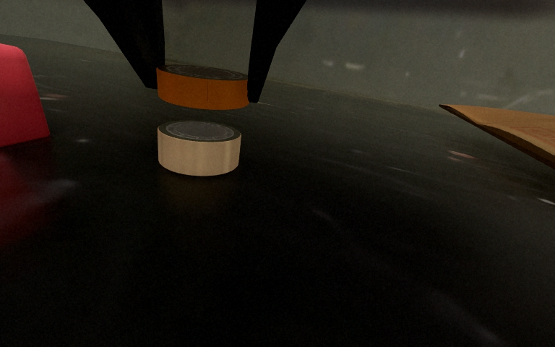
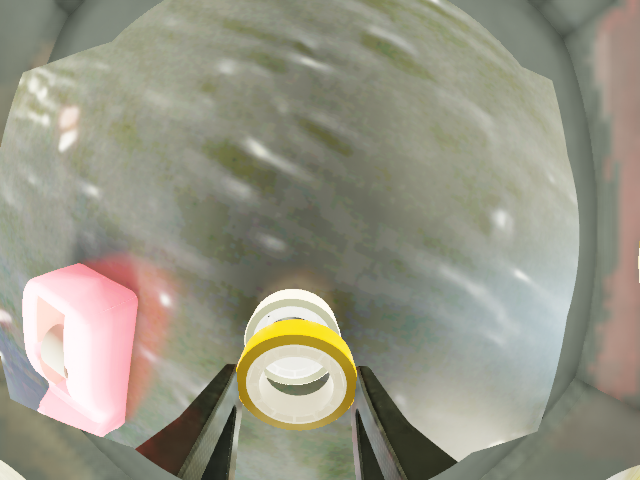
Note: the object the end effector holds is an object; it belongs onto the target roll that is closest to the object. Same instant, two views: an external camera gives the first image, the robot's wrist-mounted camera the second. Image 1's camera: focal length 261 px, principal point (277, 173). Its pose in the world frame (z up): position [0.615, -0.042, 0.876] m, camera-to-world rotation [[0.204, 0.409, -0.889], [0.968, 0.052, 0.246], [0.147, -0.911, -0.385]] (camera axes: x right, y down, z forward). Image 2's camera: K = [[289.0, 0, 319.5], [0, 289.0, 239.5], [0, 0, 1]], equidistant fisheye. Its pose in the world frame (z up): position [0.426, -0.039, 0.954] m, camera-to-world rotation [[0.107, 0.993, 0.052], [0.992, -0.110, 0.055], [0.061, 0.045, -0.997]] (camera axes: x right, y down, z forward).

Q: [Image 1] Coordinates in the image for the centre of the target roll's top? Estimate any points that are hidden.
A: (201, 129)
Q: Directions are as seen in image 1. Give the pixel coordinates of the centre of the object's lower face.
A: (205, 98)
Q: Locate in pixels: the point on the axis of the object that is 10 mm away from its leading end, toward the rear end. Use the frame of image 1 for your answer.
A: (205, 76)
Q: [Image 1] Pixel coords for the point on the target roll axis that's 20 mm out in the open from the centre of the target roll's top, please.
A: (202, 90)
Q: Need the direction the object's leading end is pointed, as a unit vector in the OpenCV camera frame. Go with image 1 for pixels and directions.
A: [-0.14, 0.88, 0.45]
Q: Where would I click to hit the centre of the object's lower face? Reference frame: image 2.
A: (297, 369)
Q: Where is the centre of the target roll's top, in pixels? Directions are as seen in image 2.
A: (292, 344)
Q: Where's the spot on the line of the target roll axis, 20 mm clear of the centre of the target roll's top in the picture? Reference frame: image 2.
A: (291, 365)
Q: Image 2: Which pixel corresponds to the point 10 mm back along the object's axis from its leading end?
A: (296, 384)
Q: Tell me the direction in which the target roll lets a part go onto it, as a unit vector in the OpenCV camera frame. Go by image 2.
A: [-0.06, -0.05, 1.00]
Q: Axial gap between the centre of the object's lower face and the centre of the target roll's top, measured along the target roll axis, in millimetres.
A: 17.1 mm
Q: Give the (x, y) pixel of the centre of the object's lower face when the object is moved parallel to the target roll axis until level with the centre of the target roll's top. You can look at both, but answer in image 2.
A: (297, 351)
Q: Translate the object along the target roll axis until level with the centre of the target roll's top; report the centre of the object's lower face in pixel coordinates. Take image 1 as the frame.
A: (204, 132)
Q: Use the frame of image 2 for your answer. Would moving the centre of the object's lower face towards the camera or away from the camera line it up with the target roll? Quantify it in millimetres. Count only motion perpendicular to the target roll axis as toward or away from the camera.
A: 3.2 mm towards
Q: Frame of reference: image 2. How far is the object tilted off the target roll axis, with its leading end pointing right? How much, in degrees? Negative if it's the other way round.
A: 1
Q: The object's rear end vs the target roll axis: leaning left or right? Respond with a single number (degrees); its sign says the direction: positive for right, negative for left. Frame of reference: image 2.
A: -1
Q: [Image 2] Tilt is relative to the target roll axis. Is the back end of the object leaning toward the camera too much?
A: No
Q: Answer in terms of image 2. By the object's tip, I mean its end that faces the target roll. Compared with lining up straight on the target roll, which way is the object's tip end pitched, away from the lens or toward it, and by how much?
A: Toward the lens, 4°
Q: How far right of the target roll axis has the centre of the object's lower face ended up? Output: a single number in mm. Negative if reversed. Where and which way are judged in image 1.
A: 1.5
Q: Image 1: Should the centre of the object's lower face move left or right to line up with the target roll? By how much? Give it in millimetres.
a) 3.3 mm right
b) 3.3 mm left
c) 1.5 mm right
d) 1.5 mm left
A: d
